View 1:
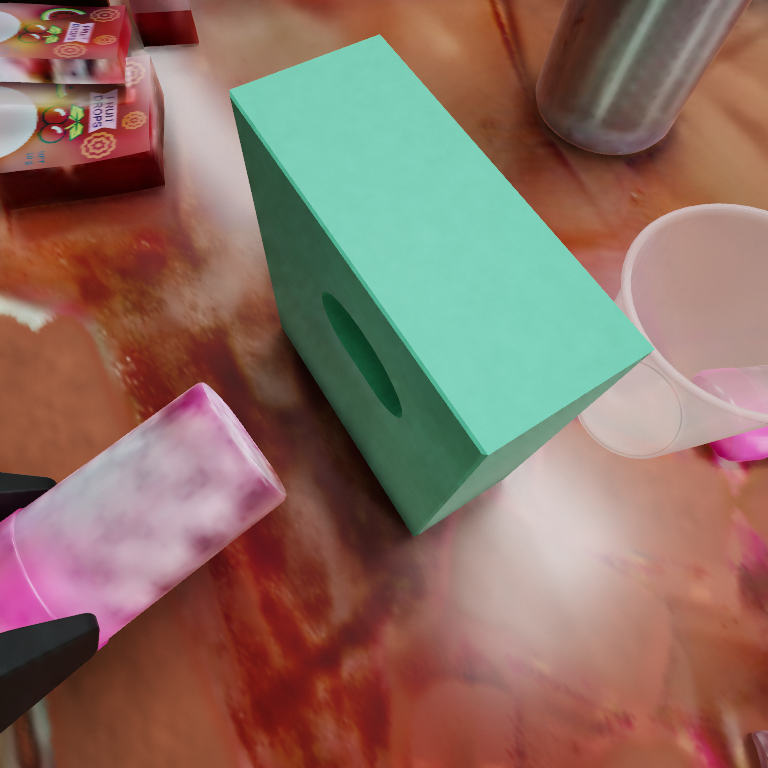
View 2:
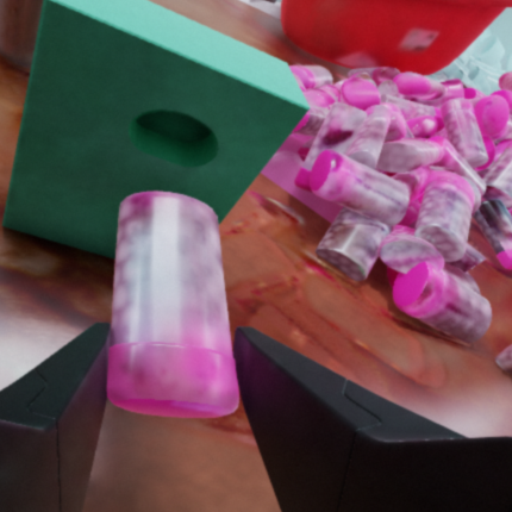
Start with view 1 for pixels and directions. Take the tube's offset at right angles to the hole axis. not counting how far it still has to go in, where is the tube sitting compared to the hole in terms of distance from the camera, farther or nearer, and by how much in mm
farther, 7 mm

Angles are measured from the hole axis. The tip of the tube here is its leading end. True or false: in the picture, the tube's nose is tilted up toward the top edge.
True

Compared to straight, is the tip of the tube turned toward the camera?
Yes

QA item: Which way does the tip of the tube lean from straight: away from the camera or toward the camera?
The tip leans 8° toward the camera.

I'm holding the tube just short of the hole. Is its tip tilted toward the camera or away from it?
Toward the camera.

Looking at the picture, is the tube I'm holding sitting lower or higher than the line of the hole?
lower

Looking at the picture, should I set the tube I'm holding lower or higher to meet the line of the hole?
higher

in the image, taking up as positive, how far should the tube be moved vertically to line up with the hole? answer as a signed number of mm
+4 mm
